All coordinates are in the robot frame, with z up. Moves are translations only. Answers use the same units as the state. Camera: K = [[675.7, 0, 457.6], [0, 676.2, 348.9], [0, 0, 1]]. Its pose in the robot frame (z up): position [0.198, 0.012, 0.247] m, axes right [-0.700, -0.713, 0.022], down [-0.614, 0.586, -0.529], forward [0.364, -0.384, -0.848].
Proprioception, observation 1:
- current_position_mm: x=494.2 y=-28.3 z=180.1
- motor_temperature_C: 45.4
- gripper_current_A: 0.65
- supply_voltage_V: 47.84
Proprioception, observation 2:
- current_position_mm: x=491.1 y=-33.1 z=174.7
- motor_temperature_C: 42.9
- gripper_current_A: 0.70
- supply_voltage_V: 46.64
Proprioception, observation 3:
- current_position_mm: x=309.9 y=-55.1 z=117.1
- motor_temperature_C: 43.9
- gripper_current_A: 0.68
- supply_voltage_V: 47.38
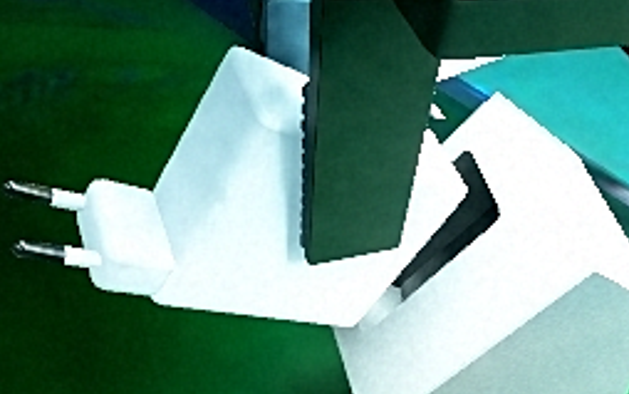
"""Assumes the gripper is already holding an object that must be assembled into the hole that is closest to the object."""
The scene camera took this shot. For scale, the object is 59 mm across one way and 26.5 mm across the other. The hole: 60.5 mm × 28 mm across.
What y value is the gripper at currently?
-55.1 mm

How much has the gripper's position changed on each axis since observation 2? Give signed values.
x=-181.2 y=-22.0 z=-57.6

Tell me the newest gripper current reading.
0.68 A
